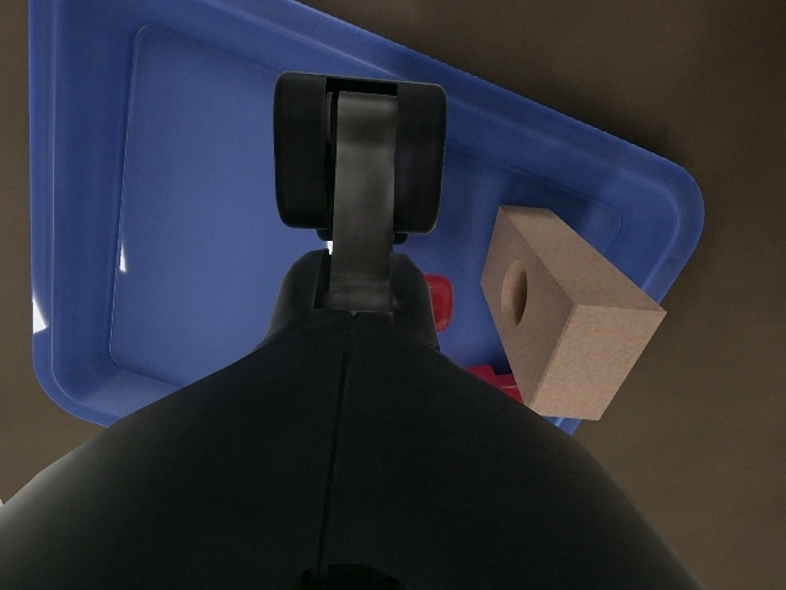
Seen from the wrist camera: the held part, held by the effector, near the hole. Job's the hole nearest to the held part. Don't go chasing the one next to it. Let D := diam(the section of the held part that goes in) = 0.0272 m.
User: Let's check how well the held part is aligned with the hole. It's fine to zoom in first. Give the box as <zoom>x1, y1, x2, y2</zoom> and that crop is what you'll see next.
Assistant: <zoom>390, 220, 580, 410</zoom>
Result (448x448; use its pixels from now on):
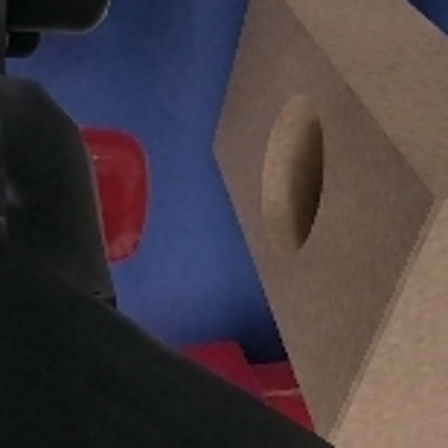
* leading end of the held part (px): x=139, y=198
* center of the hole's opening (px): x=289, y=176
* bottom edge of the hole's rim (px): x=282, y=257
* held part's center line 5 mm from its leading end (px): x=114, y=196
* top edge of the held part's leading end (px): x=143, y=139
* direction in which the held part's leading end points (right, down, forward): [1.00, 0.07, 0.03]
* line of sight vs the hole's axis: 69.8°
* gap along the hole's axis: 28.1 mm
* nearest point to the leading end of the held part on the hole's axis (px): x=145, y=163
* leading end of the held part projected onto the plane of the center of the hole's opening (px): x=280, y=210
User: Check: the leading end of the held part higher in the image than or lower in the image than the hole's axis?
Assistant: lower
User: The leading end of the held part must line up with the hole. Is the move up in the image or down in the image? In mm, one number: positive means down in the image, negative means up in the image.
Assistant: -6.9
